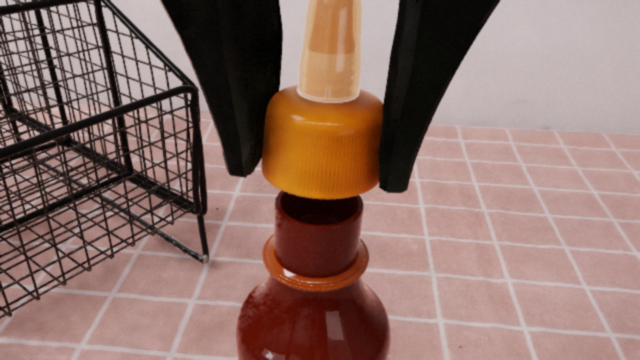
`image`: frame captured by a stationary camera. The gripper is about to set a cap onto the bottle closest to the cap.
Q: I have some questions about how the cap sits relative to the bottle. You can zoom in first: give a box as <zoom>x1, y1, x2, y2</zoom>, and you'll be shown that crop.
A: <zoom>170, 0, 490, 320</zoom>
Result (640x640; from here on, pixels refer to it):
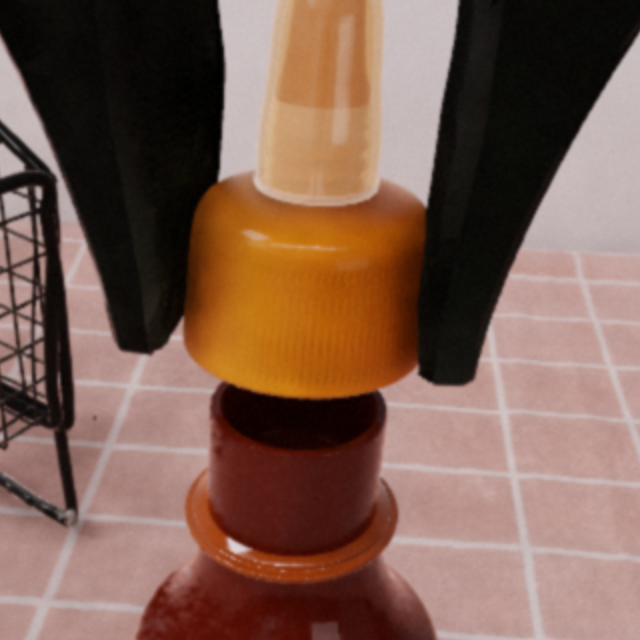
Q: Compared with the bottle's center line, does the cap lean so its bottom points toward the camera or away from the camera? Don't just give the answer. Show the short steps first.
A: Bottom at (303, 341)
30 mm back along its center line: (316, 119)
If it were straight, that would be at (314, 124)
The difference has a component of 5.0 px away from the camera
At about 2.69 px/mm, that's 5.0 / 2.69 = 1.9 mm
Its top leans asin(1.9 / 30) = 4° that way, so its bottom points toward the camera
=> toward
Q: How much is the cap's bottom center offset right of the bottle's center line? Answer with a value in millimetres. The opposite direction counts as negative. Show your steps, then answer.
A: Bottom at (303, 341), bottle at (298, 403)
Gap along the axis ≈ 10.0 mm
Pushed straight on, it lands at (300, 403)
Its miss has a component of 1.9 px right
Scale that way ≈ 7.2 px/mm
Offset = 1.9 / 7.2 = 0.3 mm
=> 0.3
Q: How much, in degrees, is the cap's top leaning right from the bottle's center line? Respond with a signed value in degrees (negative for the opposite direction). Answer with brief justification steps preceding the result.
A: Bottom at (303, 341)
30 mm back along its center line: (316, 119)
If it were straight, that would be at (314, 124)
The difference has a component of 2.2 px right
At about 8.33 px/mm, that's 2.2 / 8.33 = 0.3 mm
Its top leans asin(0.3 / 30) = 1° that way, so its bottom points left
=> 1
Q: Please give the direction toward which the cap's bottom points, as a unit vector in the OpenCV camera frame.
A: [-0.05, 0.89, 0.46]
